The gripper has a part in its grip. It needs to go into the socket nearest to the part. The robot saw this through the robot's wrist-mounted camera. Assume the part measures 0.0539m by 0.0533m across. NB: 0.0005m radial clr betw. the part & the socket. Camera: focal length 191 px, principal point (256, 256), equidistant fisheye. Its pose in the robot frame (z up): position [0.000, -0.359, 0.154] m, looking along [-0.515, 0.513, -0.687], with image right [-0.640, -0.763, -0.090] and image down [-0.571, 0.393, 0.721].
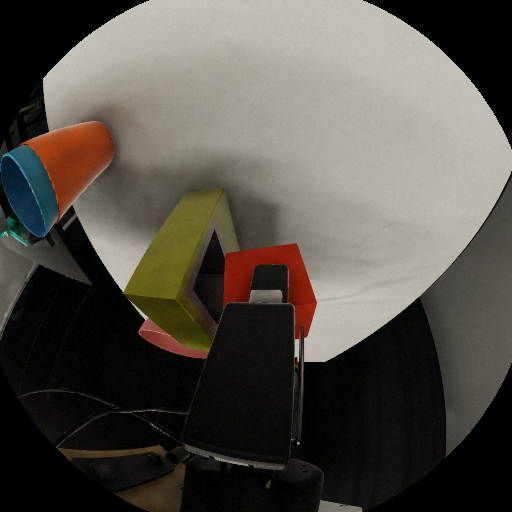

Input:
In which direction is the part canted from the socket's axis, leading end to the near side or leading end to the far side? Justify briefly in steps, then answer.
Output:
If it were straight, the part would be seen about 74° from end-on
It's seen about 80° from end-on
Its rear end leans 80 - 74 = 6° to the far side, so its leading end points to the near side
=> Near side
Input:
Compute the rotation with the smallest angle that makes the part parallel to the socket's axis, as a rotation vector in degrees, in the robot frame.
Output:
[-8, 5, 1]
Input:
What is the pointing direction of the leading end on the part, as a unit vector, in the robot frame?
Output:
[0.54, 0.82, 0.18]
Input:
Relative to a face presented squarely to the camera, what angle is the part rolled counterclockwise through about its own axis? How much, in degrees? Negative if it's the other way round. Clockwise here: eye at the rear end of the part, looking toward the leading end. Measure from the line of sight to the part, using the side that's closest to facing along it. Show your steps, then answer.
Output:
Across its leading end, its midline runs from (232, 275) to (233, 334)
Square to the camera, that would run from (228, 268) to (237, 336)
So it's rolled about 33° clockwise
=> -33
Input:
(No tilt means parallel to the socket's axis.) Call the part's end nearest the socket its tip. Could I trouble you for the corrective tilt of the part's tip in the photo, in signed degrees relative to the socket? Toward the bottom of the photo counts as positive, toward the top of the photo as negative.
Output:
-8°
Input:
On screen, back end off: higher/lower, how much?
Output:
Higher, 8°
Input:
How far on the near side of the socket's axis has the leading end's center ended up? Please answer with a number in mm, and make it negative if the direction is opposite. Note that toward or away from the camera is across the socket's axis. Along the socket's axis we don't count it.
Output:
-5.3
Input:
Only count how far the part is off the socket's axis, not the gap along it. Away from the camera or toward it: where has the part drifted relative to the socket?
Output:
Away from it
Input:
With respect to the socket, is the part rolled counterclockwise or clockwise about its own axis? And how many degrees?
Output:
2° clockwise
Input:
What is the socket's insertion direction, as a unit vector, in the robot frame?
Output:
[0.54, 0.84, 0.00]
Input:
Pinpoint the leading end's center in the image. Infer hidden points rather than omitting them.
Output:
(232, 302)
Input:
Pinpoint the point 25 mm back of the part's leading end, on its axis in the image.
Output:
(265, 298)
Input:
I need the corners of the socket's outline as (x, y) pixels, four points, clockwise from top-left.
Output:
(214, 228), (230, 274), (219, 327), (192, 289)
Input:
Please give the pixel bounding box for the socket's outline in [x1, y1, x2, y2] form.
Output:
[192, 228, 230, 327]
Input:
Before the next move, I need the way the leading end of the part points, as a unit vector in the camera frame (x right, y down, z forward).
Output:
[-0.99, 0.14, 0.02]
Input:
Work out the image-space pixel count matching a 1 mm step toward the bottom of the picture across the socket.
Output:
1.3
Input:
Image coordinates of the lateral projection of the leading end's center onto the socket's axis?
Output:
(231, 280)
